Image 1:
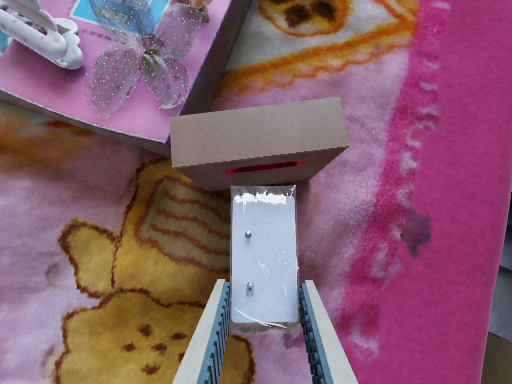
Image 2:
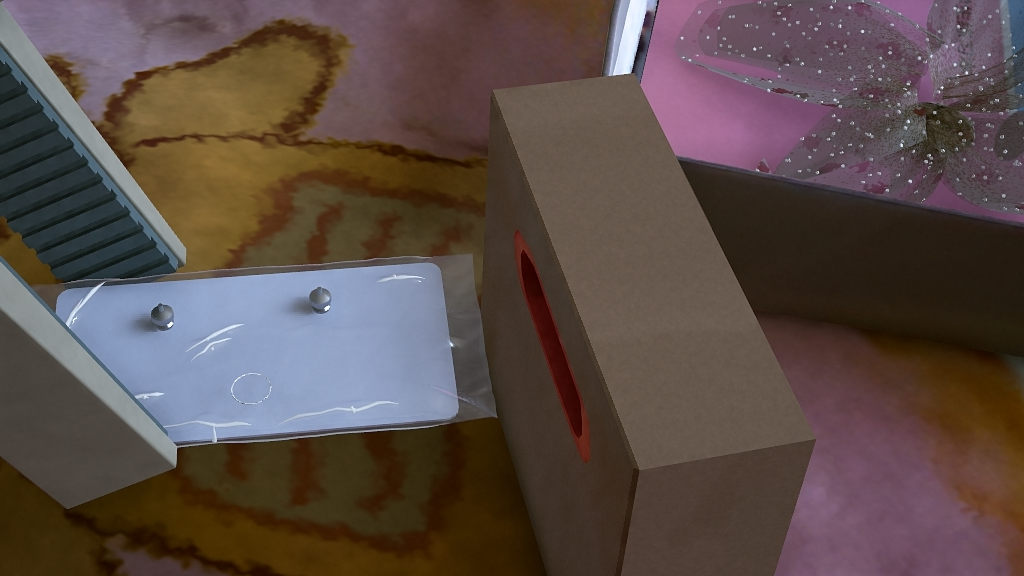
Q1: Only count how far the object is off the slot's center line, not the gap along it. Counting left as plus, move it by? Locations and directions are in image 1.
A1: -2.1 mm

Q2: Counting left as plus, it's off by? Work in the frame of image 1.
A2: 2.1 mm

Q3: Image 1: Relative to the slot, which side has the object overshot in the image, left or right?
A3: Left

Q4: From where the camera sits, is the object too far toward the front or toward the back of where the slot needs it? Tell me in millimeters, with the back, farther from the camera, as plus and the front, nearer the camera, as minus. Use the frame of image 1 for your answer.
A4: -1.8 mm

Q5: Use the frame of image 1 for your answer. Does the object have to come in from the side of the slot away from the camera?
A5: No

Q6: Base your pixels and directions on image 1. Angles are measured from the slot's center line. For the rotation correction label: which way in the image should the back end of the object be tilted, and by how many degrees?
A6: Right, 7°

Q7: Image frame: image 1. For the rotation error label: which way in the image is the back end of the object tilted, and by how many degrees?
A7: Left, 7°
